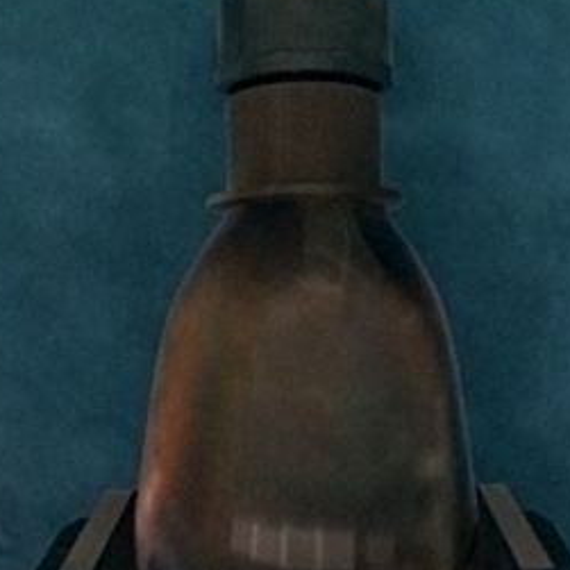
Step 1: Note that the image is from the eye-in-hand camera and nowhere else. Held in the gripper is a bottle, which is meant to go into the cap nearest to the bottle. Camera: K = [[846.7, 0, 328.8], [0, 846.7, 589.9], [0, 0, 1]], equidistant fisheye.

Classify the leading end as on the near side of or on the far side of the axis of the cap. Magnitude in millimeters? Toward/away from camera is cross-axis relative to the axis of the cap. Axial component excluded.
Near side, 12.9 mm
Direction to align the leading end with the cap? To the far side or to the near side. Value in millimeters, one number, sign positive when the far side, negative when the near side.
12.9
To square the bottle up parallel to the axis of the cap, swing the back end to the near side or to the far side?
Far side
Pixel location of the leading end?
x=303, y=100
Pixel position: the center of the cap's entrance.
x=304, y=87
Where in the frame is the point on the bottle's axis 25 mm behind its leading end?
x=305, y=247
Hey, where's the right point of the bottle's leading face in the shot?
x=381, y=101
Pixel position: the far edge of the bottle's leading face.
x=304, y=117
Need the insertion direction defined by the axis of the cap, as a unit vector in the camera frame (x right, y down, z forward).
[-0.01, -0.92, -0.39]
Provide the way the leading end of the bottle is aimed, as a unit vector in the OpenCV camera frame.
[-0.01, -0.95, -0.32]
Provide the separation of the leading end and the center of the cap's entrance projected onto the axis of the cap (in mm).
4.9 mm
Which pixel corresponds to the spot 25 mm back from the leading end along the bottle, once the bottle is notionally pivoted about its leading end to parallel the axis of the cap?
x=305, y=247
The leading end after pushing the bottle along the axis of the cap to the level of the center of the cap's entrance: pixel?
x=303, y=73
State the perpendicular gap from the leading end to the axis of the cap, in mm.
12.9 mm
